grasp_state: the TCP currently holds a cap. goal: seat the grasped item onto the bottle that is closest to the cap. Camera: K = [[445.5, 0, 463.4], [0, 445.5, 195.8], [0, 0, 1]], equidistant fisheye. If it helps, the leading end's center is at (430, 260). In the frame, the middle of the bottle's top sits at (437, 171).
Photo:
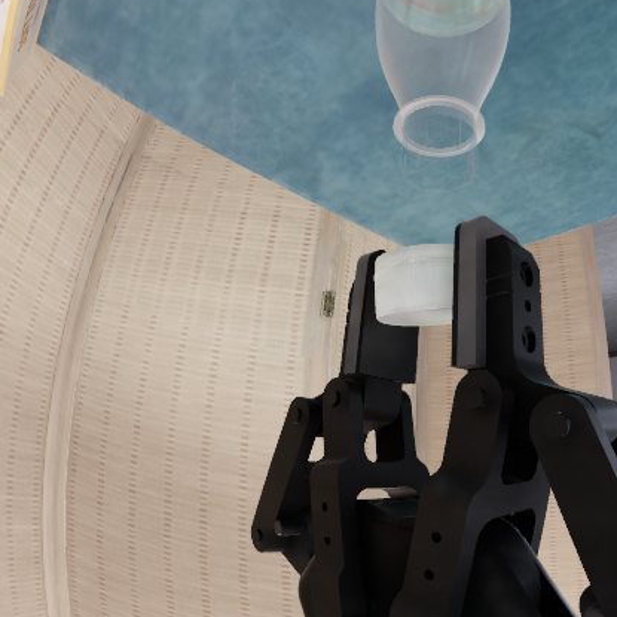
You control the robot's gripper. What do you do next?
Tilt the cap's back end 5° to the left and 7° nearer to the camera, pivoting on its leading end. Move the cap 1.5 mm to the right and 1.8 mm further from the camera. Then guide it straight on.

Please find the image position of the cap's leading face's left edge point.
(375, 262)

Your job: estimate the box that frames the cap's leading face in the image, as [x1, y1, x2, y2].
[375, 243, 484, 273]

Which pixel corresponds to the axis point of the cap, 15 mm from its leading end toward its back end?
(433, 313)

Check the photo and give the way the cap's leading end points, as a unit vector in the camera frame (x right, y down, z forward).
[-0.08, -0.91, 0.40]

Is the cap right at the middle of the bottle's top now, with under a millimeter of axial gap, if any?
No

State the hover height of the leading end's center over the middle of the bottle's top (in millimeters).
31.1 mm

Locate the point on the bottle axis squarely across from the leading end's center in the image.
(435, 262)

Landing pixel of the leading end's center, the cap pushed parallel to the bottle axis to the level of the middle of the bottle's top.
(433, 168)
